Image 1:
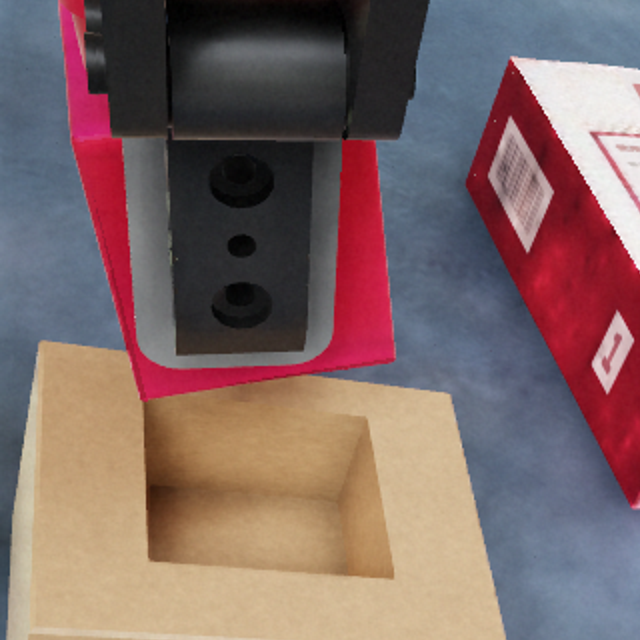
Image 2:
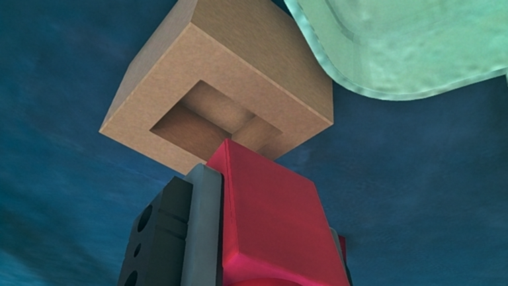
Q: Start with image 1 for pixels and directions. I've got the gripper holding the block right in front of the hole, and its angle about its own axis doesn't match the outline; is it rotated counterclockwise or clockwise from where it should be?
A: It's rotated 3° counterclockwise from where it should be.

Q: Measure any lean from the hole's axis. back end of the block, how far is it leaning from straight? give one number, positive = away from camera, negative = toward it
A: -5°

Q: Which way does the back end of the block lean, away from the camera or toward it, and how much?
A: Toward the camera, 5 degrees.

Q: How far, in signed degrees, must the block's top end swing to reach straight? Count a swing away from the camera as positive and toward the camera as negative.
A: +5°

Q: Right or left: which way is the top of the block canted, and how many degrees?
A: Left, 19 degrees

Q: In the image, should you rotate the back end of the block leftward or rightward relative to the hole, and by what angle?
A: Rightward, 19°

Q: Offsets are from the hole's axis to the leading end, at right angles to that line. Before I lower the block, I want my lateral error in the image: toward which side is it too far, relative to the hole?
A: The left.

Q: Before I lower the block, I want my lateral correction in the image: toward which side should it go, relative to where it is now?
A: The right.

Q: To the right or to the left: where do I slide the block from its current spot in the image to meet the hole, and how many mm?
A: To the right, 7.9 mm

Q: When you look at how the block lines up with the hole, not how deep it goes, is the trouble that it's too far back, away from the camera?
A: Yes

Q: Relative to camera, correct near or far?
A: Near

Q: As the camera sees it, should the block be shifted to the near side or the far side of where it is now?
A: the near side
